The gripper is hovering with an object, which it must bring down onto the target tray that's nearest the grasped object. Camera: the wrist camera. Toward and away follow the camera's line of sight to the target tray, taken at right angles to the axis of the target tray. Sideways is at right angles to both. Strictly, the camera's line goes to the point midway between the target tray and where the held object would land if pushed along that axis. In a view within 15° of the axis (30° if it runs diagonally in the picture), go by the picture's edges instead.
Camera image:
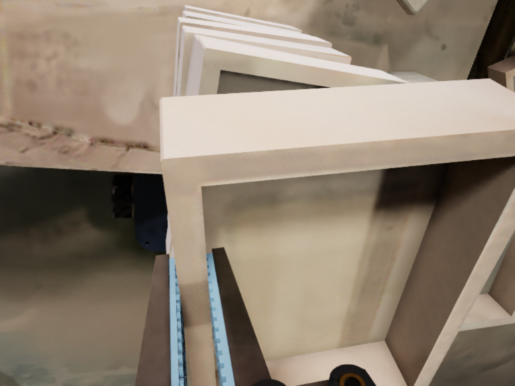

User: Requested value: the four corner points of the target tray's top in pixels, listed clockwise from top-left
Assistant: (204, 46), (413, 83), (333, 300), (170, 301)
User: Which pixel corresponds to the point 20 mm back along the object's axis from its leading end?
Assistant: (324, 286)
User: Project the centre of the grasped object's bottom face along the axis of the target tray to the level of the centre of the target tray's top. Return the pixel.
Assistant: (274, 188)
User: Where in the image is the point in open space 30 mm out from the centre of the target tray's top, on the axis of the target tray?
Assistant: (296, 224)
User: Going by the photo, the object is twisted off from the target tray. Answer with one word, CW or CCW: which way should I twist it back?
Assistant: CW
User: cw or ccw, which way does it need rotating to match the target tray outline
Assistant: cw
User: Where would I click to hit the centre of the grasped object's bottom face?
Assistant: (311, 255)
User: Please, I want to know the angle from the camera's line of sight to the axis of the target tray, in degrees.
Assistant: 34.0
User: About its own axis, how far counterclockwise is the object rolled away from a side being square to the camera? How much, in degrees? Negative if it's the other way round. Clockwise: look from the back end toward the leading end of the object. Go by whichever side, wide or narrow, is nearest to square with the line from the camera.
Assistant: -21.8
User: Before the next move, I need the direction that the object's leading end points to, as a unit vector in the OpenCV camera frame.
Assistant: [-0.20, -0.59, 0.78]
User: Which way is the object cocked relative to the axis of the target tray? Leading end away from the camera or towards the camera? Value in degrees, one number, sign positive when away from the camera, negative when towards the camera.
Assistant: -6.8
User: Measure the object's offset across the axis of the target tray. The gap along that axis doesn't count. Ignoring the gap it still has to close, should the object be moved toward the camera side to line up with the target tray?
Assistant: No
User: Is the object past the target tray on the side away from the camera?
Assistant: No
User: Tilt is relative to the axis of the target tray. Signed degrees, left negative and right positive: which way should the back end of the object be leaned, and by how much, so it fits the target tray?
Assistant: +4.6°
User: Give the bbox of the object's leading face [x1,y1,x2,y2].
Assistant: [159, 77, 490, 371]
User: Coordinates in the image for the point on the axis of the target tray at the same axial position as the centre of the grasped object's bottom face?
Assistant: (321, 270)
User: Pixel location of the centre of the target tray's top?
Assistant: (282, 200)
